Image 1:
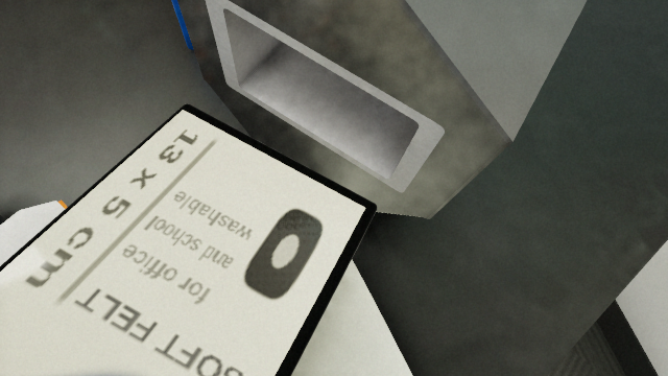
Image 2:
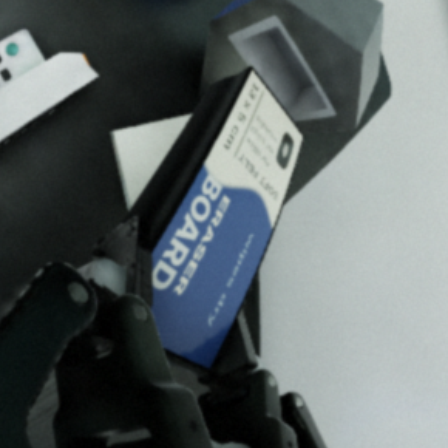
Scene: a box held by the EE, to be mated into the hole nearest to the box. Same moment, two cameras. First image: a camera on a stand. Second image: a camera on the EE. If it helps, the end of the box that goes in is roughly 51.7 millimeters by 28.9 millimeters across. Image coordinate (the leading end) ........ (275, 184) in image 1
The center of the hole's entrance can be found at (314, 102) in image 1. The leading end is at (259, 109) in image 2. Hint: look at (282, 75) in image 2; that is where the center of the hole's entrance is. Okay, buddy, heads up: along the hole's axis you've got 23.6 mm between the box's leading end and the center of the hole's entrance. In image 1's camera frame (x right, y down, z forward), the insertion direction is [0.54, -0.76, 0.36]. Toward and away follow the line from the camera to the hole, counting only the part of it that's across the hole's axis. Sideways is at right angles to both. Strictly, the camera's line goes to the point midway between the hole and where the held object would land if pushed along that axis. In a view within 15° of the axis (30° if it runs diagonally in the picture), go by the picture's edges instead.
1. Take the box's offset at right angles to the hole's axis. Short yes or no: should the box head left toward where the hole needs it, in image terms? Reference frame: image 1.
Yes

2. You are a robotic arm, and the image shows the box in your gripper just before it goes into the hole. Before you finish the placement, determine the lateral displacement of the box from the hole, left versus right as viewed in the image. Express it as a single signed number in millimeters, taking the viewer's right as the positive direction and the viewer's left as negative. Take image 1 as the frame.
+5.3 mm

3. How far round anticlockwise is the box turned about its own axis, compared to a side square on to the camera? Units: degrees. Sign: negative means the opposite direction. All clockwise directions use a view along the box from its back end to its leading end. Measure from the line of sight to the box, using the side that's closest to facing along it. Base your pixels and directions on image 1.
15

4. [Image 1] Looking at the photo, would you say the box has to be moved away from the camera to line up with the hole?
No

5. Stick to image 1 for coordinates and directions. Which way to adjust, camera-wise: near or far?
Near.

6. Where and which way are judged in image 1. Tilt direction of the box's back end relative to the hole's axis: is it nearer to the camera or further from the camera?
nearer
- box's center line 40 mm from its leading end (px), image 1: (172, 320)
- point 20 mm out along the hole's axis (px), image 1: (270, 157)
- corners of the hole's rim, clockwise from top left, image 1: (222, 6), (421, 124), (389, 180), (238, 87)
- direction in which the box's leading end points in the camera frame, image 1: [0.44, -0.69, 0.57]
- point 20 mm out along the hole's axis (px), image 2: (265, 98)
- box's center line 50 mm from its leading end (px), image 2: (225, 184)
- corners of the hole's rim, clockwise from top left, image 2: (236, 42), (277, 25), (328, 109), (285, 115)
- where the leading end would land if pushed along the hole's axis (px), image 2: (279, 82)
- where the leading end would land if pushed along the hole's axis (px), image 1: (325, 120)
